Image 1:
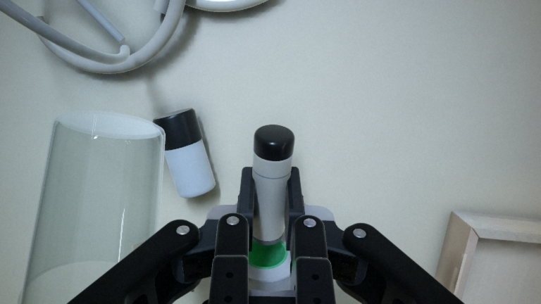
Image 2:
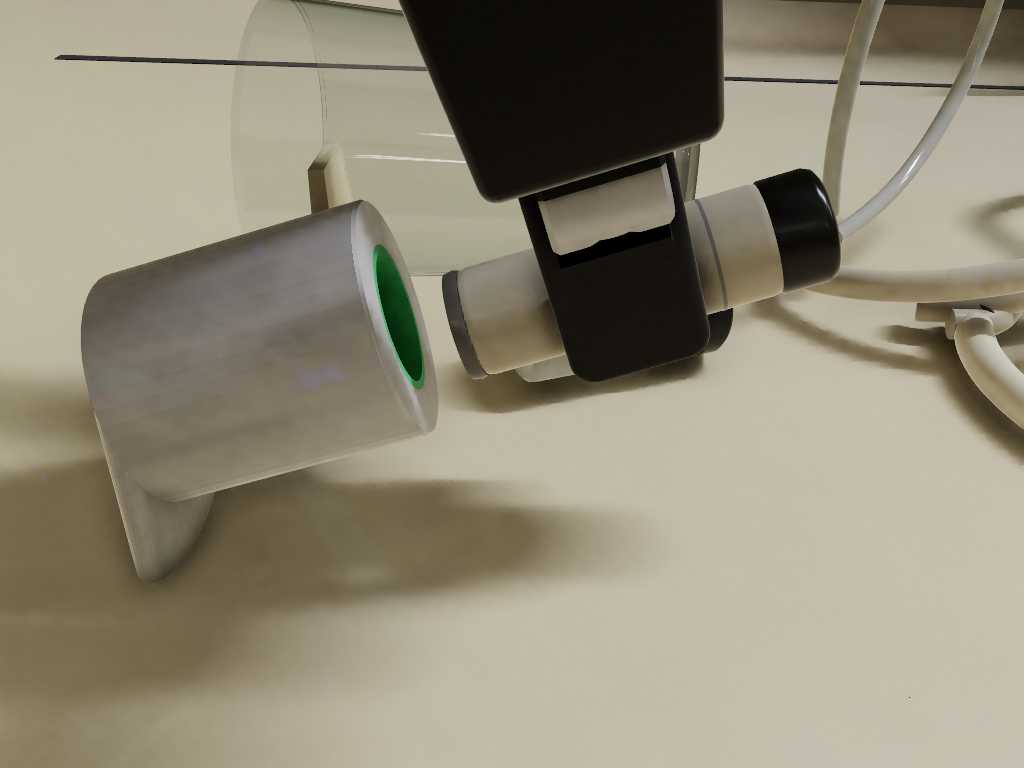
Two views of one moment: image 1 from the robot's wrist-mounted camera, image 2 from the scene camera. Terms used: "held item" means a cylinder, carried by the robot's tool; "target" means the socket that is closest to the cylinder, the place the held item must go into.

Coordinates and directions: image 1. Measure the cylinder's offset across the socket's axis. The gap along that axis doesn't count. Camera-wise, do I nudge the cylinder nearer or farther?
nearer
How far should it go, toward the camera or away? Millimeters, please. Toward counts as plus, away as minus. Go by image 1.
+4.5 mm
